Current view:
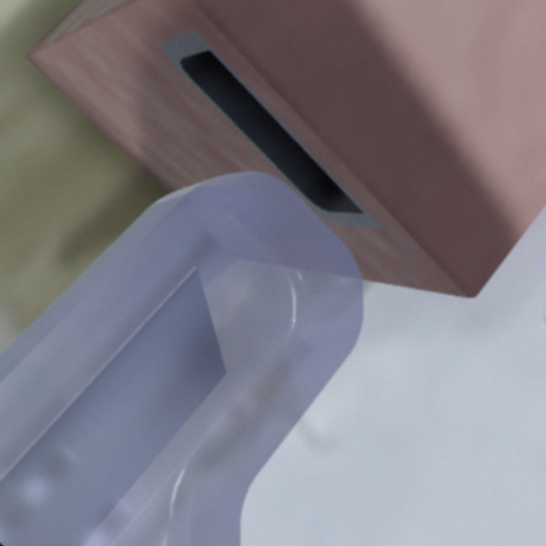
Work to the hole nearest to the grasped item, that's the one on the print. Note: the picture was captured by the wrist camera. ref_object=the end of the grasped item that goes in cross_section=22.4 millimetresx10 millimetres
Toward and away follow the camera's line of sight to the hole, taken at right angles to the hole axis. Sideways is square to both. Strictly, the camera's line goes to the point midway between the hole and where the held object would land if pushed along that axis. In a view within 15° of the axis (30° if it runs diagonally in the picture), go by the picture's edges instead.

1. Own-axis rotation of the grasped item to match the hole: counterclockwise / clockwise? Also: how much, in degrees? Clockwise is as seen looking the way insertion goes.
1 deg clockwise
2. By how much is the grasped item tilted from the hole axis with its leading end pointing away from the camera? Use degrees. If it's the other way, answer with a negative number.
13
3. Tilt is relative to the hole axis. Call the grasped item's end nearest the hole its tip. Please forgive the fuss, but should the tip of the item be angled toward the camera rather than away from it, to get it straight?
Yes
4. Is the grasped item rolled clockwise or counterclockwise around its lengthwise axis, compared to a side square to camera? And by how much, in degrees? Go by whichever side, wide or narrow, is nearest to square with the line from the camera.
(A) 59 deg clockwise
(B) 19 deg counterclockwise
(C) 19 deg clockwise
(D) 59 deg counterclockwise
C
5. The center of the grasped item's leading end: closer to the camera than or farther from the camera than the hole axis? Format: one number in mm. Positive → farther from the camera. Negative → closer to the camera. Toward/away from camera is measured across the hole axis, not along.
-4.6
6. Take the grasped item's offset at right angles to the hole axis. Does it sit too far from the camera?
No.
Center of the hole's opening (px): (269, 137)
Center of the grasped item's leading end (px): (298, 227)
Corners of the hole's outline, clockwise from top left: (174, 60), (209, 50), (364, 213), (319, 211)
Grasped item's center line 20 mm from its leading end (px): (169, 376)
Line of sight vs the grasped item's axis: 62 deg
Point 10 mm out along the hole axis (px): (207, 207)
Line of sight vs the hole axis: 73 deg
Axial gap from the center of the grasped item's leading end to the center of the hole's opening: 6.6 mm
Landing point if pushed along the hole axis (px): (339, 179)
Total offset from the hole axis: 9.4 mm
